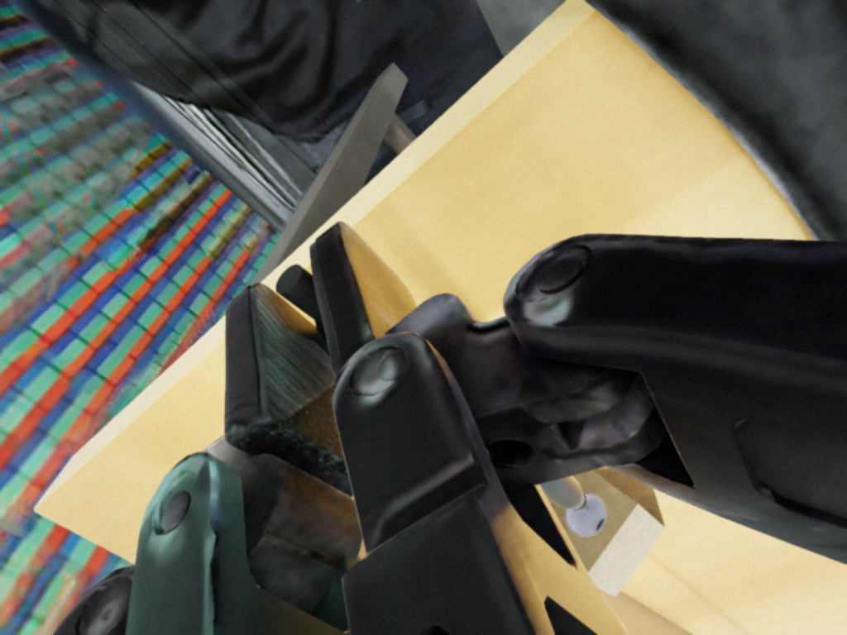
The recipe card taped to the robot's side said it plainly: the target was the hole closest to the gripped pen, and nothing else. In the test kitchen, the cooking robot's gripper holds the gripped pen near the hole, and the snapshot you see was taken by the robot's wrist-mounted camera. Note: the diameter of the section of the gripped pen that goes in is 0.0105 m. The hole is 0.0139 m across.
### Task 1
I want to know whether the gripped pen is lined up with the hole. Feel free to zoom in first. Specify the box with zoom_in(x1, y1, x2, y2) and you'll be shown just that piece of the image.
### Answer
zoom_in(550, 450, 680, 580)
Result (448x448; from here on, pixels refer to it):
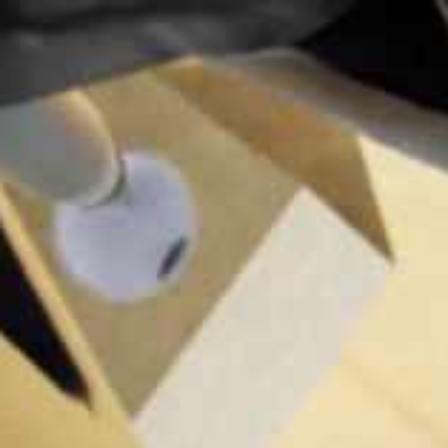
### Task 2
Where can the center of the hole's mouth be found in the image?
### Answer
(121, 221)
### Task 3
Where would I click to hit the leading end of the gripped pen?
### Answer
(127, 200)
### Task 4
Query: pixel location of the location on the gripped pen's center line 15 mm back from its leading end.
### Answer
(68, 154)
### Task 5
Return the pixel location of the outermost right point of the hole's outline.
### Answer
(187, 210)
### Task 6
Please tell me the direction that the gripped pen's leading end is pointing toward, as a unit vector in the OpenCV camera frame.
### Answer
[0.56, 0.50, 0.66]
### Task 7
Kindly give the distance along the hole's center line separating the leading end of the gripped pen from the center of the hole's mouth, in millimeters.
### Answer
10
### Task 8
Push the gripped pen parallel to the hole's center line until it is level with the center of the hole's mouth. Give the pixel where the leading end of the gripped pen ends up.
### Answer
(162, 226)
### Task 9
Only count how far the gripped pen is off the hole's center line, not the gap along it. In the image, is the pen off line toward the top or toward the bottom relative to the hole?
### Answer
Toward the bottom
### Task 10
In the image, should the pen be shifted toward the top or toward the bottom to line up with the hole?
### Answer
Toward the top
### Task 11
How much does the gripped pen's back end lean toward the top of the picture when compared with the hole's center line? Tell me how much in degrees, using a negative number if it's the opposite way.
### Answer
1
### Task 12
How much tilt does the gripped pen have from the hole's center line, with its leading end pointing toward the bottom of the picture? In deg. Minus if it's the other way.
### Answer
1
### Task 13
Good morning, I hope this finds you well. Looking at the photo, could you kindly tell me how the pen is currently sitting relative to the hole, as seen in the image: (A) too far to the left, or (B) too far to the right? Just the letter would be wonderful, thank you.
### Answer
B
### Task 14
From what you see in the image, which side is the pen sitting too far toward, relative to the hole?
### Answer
The right
